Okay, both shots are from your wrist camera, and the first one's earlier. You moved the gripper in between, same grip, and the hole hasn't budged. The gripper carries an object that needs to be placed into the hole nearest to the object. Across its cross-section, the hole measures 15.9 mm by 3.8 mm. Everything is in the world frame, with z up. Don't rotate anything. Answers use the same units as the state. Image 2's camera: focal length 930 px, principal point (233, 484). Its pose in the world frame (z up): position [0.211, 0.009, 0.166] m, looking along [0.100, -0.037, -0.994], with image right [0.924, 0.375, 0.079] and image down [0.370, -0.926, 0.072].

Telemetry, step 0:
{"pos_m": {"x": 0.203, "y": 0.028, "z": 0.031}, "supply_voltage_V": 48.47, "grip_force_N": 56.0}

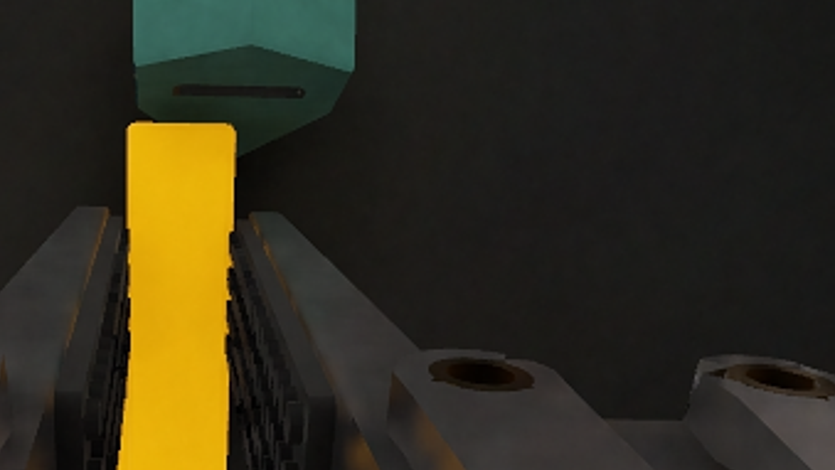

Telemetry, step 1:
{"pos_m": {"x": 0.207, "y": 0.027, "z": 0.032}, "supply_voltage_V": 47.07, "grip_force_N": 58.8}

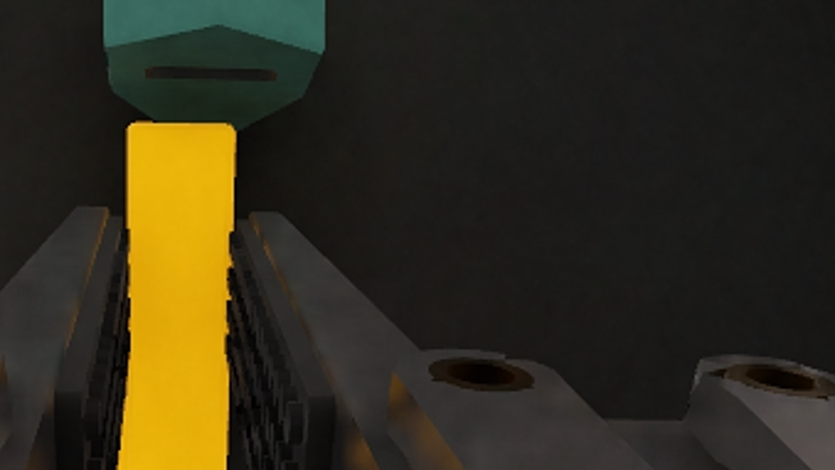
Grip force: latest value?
58.8 N
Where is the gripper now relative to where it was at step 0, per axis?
{"x": 0.004, "y": -0.001, "z": 0.001}
